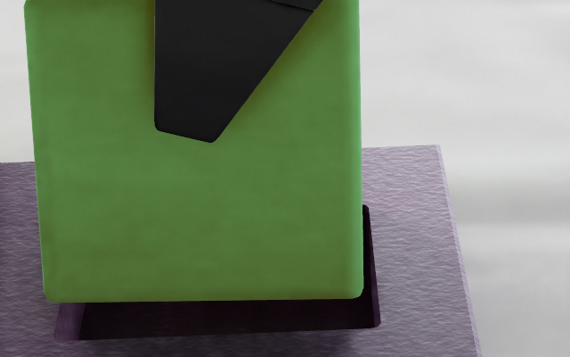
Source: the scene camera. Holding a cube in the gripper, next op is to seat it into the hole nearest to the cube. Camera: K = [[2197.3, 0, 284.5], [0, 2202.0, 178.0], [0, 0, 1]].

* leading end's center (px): [212, 244]
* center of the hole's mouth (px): [220, 268]
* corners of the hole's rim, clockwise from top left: [79, 215], [368, 203], [381, 328], [51, 341]
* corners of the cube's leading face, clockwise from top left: [81, 192], [360, 188], [362, 302], [44, 306]
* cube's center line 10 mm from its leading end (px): [210, 197]
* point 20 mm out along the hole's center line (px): [214, 173]
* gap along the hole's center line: 3.7 mm
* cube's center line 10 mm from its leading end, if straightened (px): [209, 197]
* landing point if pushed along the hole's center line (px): [213, 260]
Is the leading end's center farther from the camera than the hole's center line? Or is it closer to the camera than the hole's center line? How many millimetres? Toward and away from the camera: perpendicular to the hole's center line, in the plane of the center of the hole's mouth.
3.8 mm farther
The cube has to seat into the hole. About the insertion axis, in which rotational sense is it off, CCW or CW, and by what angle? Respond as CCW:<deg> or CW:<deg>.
CW:2
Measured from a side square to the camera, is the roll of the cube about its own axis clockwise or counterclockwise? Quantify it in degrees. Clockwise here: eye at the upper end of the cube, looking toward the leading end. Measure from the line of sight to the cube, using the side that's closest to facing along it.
4 degrees clockwise
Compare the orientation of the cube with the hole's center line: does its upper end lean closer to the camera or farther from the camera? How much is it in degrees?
1 degree farther
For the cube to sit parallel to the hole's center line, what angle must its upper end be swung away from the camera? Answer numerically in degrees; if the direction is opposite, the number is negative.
-1
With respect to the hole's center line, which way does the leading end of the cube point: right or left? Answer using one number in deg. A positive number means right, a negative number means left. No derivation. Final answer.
-1
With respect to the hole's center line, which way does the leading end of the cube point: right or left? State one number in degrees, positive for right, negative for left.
-1
